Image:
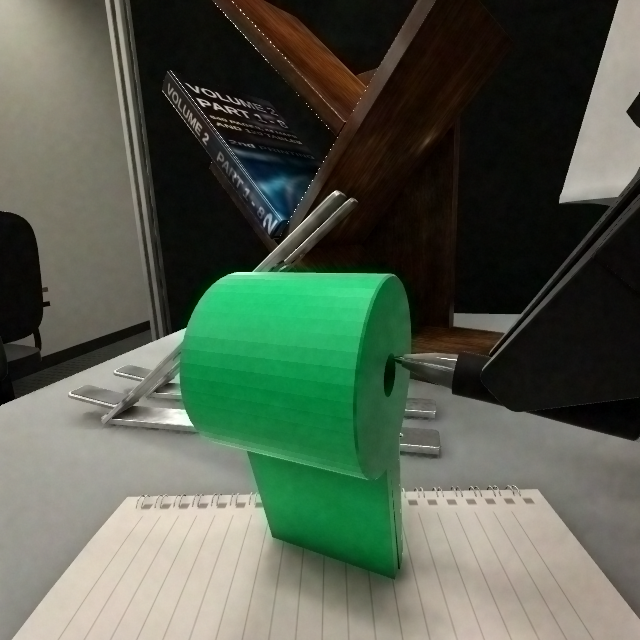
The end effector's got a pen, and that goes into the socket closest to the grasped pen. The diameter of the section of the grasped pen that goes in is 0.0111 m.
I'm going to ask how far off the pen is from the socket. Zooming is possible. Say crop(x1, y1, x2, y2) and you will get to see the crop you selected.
crop(370, 290, 510, 430)
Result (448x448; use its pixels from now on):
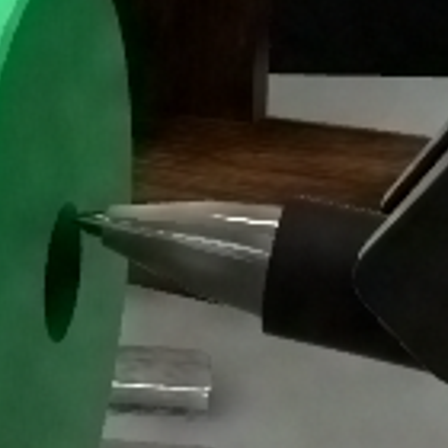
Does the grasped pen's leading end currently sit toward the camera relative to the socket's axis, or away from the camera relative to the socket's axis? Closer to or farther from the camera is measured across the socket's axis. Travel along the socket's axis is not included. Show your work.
Leading end at [73, 218], socket at [63, 272]
Gap along the axis ≈ 1.1 mm
Pushed straight in, it lands at [60, 217]
Its miss has a component of 8.4 px toward the camera
Scale that way ≈ 2.91 px/mm
Offset = 8.4 / 2.91 = 2.9 mm
So: Toward
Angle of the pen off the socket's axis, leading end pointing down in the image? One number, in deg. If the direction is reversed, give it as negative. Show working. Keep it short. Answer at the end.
Leading end at [73, 218]
10 mm back along its center line: [191, 244]
If it were straight, that would be at [194, 231]
The difference has a component of 13.9 px down in the image
At about 12.4 px/mm, that's 13.9 / 12.4 = 1.1 mm
Its back end leans asin(1.1 / 10) = 6° that way, so its leading end points up in the image
So: -6
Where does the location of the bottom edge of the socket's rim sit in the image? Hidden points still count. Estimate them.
[57, 343]
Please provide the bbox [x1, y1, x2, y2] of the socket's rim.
[44, 201, 81, 343]
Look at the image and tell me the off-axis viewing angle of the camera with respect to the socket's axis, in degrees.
76°
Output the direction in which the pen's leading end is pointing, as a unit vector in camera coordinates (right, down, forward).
[-0.87, -0.17, 0.46]
